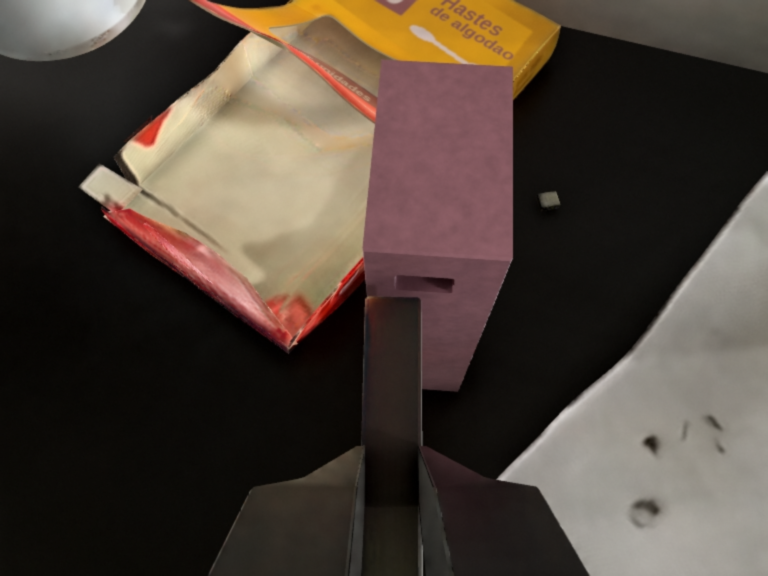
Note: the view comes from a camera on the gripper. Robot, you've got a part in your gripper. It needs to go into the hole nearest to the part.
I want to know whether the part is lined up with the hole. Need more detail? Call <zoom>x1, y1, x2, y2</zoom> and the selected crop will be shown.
<zoom>260, 140, 550, 430</zoom>
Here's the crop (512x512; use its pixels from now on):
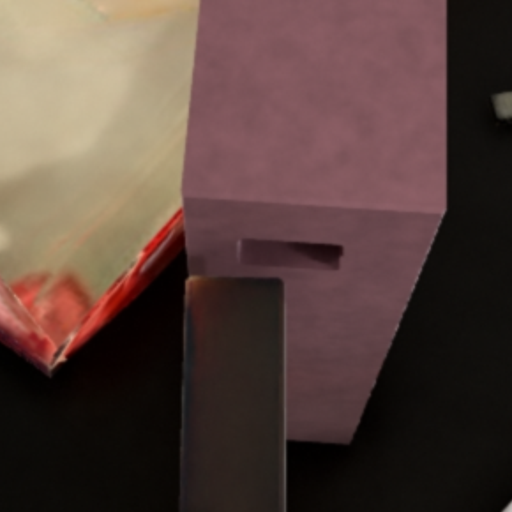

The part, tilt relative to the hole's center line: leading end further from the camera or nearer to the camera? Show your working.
Leading end at (235, 283)
20 mm back along its center line: (232, 477)
If it were straight, that would be at (220, 474)
The difference has a component of 2.4 px further from the camera
At about 2.15 px/mm, that's 2.4 / 2.15 = 1.1 mm
Its tail end leans asin(1.1 / 20) = 3° that way, so its leading end points nearer to the camera
Final answer: nearer

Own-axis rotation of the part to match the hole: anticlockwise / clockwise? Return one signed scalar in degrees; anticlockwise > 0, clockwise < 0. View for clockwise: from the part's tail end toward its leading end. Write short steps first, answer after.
Across its leading end, its midline runs from (186, 282) to (283, 284)
Matched to the hole, that would run from (186, 283) to (283, 284)
So it's rolled about 1° clockwise
Final answer: +1

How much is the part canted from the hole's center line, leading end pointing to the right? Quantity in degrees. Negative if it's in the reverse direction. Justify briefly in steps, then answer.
Leading end at (235, 283)
20 mm back along its center line: (232, 477)
If it were straight, that would be at (220, 474)
The difference has a component of 12.6 px to the right
At about 10.24 px/mm, that's 12.6 / 10.24 = 1.2 mm
Its tail end leans asin(1.2 / 20) = 3° that way, so its leading end points to the left
Final answer: -3
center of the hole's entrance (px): (290, 254)
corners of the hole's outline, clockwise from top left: (238, 238), (346, 245), (340, 271), (237, 264)
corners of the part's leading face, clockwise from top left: (185, 273), (285, 275), (282, 293), (186, 291)
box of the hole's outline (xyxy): [237, 238, 346, 271]
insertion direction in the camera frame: [0.08, -0.92, 0.38]
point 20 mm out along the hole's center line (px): (279, 441)
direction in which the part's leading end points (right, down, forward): [0.02, -0.94, 0.33]
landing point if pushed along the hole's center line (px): (237, 250)
